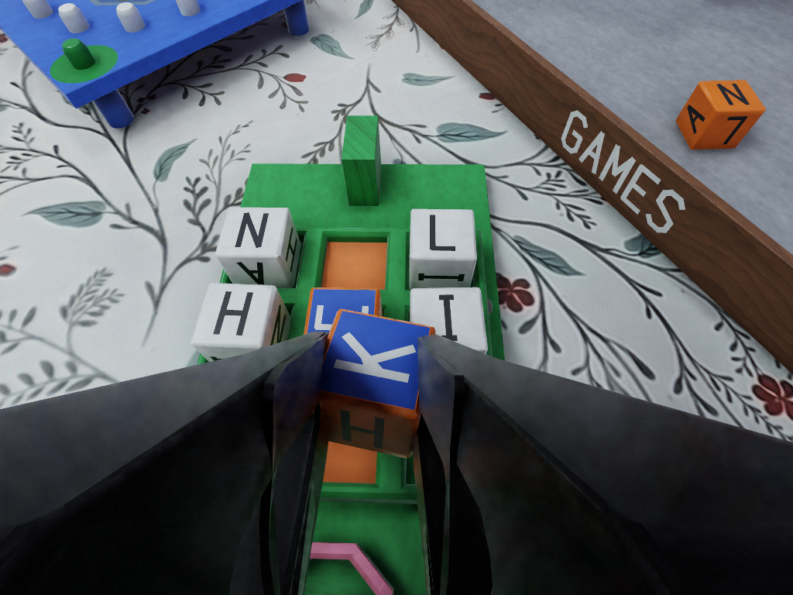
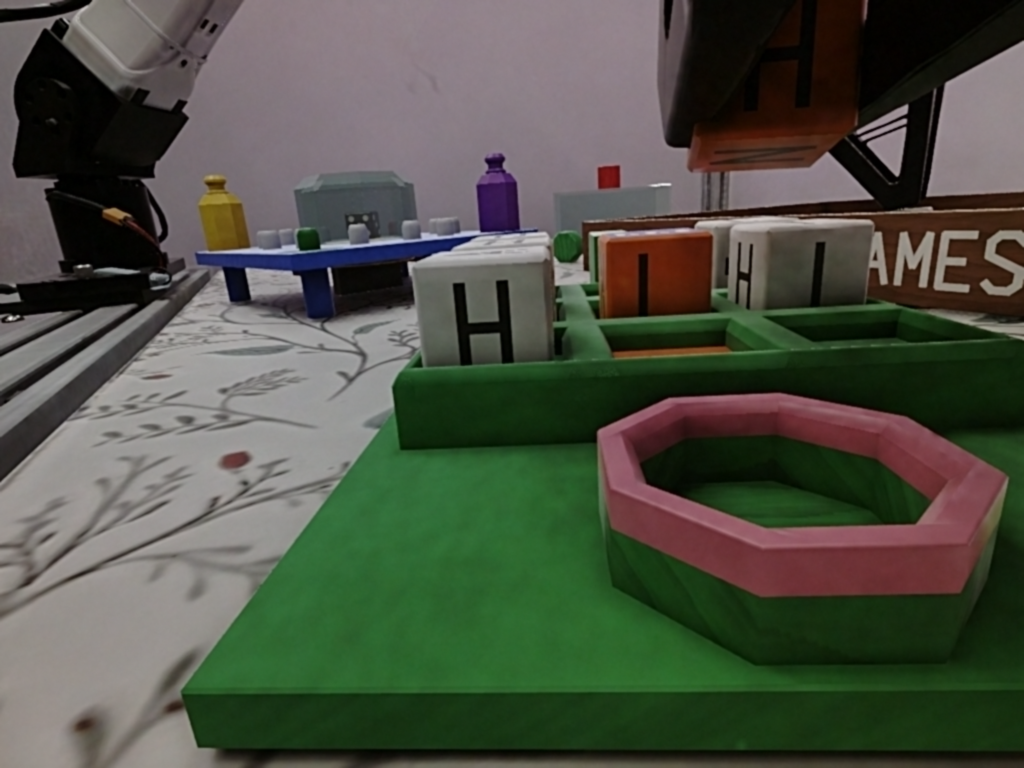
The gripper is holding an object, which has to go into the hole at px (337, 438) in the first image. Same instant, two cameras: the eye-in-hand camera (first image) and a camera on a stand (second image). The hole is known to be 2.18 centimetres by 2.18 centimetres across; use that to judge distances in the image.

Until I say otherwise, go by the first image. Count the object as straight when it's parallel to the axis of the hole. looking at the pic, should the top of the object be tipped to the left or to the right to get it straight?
left
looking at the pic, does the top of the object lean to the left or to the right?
right
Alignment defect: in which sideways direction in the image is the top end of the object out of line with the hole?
Right
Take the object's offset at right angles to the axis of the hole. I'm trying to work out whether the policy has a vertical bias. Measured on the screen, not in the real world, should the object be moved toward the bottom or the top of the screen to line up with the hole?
Bottom
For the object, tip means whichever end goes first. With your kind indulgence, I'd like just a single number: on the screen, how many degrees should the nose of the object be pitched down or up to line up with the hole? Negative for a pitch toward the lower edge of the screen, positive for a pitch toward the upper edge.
+10°
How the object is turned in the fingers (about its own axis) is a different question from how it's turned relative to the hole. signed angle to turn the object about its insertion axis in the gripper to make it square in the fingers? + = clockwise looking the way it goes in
-12°
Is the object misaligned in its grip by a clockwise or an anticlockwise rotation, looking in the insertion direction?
Clockwise
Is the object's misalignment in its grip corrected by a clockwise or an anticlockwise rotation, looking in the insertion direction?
Anticlockwise
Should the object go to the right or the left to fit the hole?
It should go to the left.
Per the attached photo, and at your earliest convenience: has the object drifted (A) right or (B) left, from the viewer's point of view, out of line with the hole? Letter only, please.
A
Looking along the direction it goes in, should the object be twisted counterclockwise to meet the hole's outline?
Yes.
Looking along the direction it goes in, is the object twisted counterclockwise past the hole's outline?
No.
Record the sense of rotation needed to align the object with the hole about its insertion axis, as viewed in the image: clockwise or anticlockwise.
anticlockwise
